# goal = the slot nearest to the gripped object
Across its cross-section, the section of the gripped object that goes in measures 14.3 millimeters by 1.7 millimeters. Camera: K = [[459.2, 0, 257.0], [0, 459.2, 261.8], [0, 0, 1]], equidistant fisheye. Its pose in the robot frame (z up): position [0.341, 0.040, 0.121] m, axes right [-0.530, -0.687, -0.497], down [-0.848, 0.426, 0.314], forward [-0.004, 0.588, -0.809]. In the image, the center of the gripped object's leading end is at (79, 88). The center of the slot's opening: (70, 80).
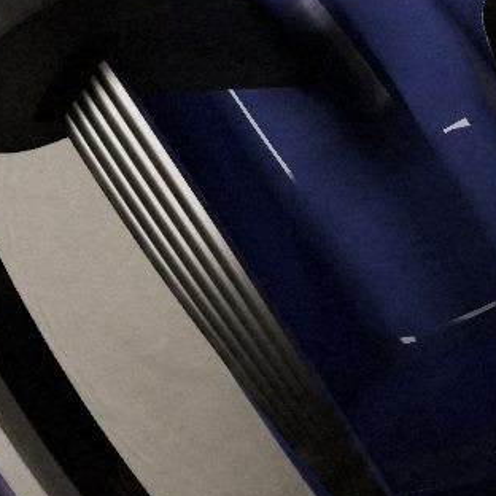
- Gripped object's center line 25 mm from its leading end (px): (173, 229)
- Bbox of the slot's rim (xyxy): [32, 32, 119, 122]
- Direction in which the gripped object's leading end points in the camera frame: [-0.57, -0.82, -0.01]
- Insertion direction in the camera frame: [-0.53, -0.85, 0.00]
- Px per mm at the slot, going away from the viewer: 3.5
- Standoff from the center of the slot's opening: 1.7 mm
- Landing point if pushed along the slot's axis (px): (75, 80)
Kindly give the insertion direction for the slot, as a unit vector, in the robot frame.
[1.00, 0.00, 0.00]
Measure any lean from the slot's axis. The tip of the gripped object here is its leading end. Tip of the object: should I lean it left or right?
Right.
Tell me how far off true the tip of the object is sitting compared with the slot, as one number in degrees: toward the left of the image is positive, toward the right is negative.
3.1°
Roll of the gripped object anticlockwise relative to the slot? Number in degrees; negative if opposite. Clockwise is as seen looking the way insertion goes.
0.4
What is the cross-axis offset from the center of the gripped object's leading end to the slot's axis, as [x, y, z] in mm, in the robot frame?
[0.0, -0.1, 0.9]
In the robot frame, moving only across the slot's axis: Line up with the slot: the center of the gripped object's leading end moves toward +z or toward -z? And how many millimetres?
0.9 mm +z
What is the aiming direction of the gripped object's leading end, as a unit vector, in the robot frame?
[1.00, 0.04, 0.04]
